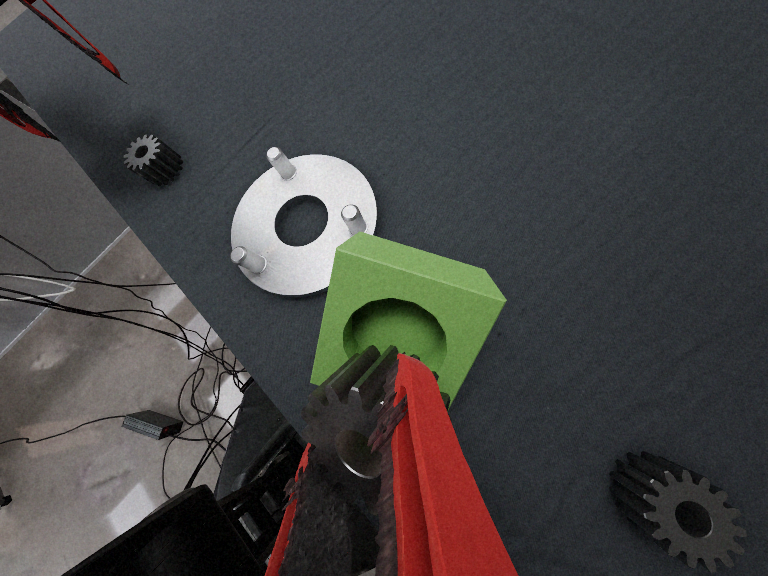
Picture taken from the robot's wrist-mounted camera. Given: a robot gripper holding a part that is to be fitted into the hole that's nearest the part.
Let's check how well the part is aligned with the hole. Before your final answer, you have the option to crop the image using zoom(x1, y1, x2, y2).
zoom(240, 200, 570, 530)
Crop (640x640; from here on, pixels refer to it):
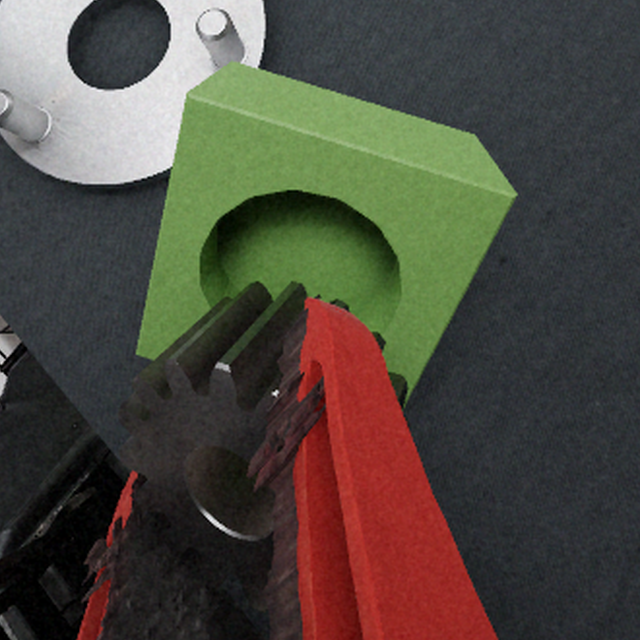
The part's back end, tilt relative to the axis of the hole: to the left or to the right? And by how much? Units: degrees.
left, 17.2 deg
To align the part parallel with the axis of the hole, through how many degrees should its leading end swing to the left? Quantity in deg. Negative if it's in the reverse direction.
+17.2
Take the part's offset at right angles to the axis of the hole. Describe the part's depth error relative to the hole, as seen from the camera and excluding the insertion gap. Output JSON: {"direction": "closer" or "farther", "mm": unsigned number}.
{"direction": "farther", "mm": 5.0}
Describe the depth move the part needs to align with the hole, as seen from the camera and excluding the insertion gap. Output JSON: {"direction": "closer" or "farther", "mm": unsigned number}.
{"direction": "closer", "mm": 5.0}
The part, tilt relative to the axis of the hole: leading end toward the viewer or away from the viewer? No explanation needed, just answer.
away
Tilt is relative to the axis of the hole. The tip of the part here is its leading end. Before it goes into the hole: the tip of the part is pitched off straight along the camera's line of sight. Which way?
Away from the lens
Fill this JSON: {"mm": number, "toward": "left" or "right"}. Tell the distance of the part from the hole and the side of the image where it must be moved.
{"mm": 3.7, "toward": "left"}
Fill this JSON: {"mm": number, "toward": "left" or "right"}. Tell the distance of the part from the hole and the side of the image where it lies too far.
{"mm": 3.7, "toward": "right"}
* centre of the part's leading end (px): (298, 382)
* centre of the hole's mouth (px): (297, 283)
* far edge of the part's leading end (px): (281, 463)
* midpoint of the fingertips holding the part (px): (240, 370)
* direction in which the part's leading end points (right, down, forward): [0.43, -0.24, 0.87]
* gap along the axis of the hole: 23.9 mm
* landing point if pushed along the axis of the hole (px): (309, 303)
